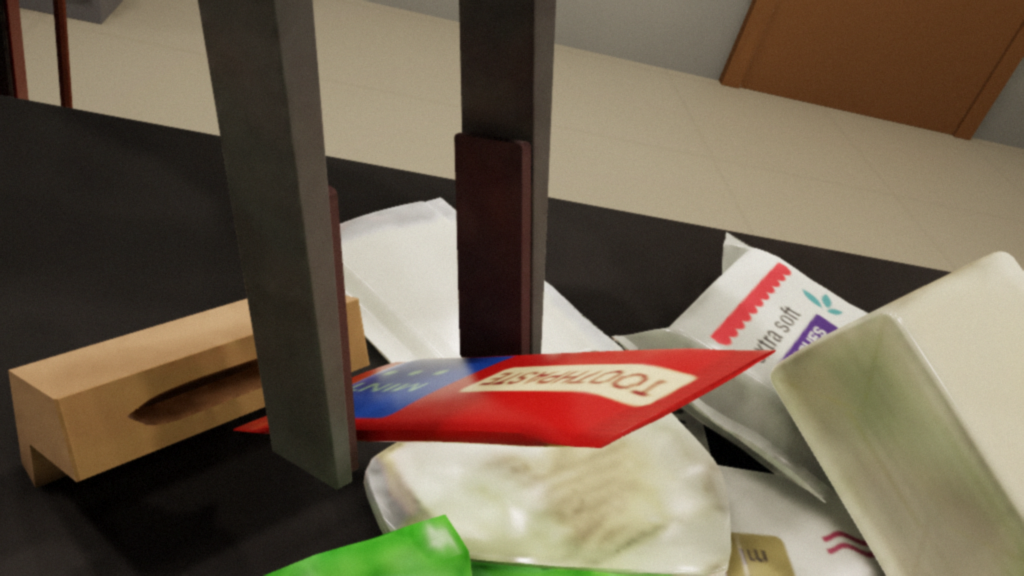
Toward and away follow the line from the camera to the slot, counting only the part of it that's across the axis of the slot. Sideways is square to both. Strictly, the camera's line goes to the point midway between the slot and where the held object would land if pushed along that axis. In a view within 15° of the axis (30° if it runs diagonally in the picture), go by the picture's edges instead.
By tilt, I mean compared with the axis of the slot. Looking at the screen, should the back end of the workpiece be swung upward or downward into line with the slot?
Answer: downward

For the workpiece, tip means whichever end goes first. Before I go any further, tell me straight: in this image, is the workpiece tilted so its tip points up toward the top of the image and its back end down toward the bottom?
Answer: No

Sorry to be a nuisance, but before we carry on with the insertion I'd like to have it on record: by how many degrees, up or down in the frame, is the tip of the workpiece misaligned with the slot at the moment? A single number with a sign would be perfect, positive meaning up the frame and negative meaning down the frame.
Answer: -11°

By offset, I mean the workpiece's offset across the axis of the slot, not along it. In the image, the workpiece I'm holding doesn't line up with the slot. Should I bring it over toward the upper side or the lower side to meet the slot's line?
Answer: lower

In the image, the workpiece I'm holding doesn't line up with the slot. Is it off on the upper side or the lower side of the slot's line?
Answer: upper

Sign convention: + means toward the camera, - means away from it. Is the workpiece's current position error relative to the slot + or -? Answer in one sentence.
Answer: The error is -.

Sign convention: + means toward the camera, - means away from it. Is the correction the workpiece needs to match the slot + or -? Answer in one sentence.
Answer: The correction is +.

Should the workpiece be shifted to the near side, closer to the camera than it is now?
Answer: Yes
